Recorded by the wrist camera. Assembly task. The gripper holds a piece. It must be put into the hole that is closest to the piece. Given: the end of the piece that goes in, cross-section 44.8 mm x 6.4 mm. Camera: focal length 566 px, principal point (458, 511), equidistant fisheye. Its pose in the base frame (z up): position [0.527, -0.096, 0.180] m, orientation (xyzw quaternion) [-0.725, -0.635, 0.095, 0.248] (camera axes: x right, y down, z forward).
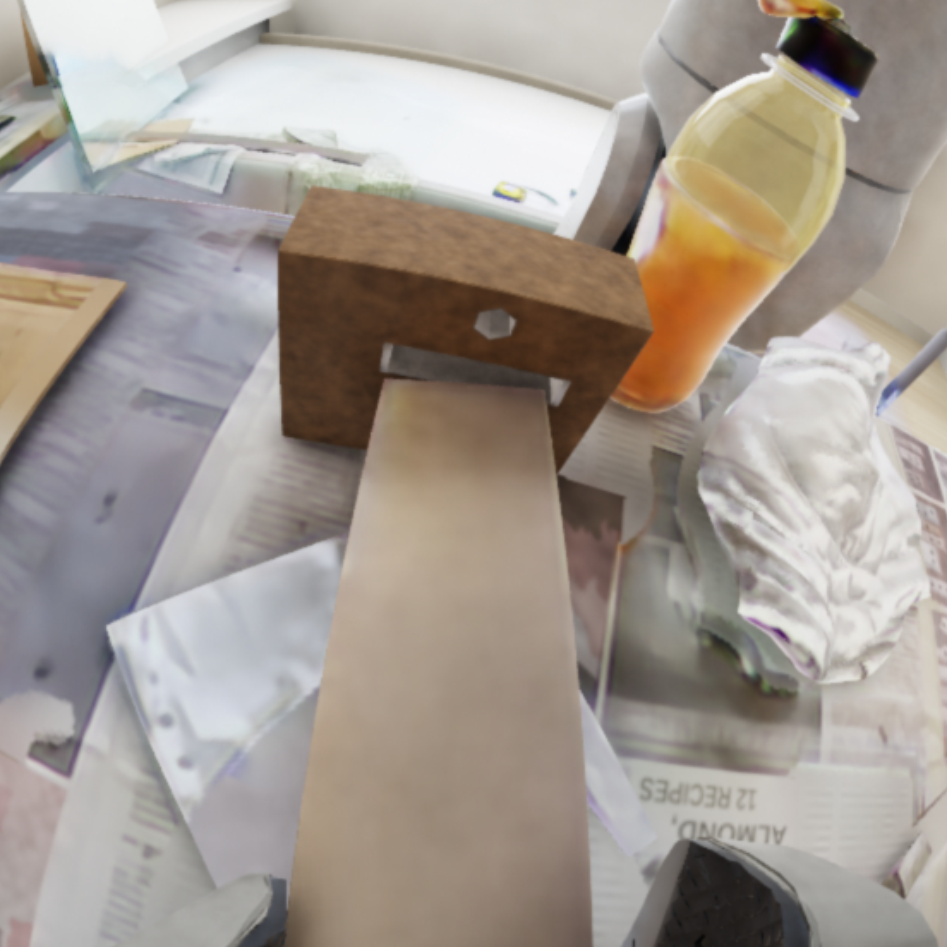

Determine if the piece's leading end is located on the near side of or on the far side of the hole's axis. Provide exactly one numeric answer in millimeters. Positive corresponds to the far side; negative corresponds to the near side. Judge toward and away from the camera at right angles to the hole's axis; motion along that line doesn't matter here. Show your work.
Leading end at (464, 390), hole at (475, 375)
Gap along the axis ≈ 3.8 mm
Pushed straight in, it lands at (465, 380)
Its miss has a component of 6.4 px to the far side
Scale that way ≈ 2.42 px/mm
Offset = 6.4 / 2.42 = 2.6 mm
Final answer: +2.6
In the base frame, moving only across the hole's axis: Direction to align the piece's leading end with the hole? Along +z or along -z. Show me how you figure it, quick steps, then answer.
Move right ≈ 2.8 mm, along [0.23, 0.96, 0.16]
Move to the far side ≈ -2.6 mm, along [0.04, 0.15, -0.99]
z: 2.8 × 0.16 + -2.6 × -0.99 = 3.0 mm
Final answer: +z
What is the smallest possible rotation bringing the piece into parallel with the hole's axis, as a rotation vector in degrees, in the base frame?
[3, 13, 1]
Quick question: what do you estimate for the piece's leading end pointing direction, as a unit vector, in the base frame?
[-0.94, 0.24, -0.23]
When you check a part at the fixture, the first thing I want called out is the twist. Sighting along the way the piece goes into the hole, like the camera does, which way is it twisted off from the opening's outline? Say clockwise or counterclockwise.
counterclockwise
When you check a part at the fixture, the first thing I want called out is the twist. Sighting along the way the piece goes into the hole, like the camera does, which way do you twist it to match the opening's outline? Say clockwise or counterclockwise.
clockwise
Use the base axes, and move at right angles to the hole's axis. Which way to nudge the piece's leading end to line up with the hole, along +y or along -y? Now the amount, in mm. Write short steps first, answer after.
Move right ≈ 2.8 mm, along [0.23, 0.96, 0.16]
Move to the far side ≈ -2.6 mm, along [0.04, 0.15, -0.99]
y: 2.8 × 0.96 + -2.6 × 0.15 = 2.3 mm
Final answer: 2.3 mm +y
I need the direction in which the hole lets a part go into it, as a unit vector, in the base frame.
[-0.97, 0.23, 0.00]
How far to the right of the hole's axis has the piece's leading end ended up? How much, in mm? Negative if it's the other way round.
-2.8
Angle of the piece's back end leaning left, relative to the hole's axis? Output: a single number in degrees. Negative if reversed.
-1
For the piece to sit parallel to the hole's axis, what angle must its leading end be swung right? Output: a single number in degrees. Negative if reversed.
+1
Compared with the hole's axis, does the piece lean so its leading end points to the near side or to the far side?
far side
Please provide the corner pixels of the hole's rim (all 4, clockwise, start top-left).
(391, 344), (564, 380), (551, 404), (386, 371)
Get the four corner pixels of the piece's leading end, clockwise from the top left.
(385, 375), (545, 389), (541, 407), (385, 394)
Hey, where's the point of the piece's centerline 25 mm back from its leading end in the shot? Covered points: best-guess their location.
(462, 449)
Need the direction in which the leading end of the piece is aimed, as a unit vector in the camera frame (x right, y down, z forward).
[0.03, -0.73, 0.68]
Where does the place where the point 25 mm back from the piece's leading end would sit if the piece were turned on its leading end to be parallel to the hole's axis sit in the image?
(459, 464)
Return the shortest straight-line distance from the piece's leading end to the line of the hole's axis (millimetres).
3.8
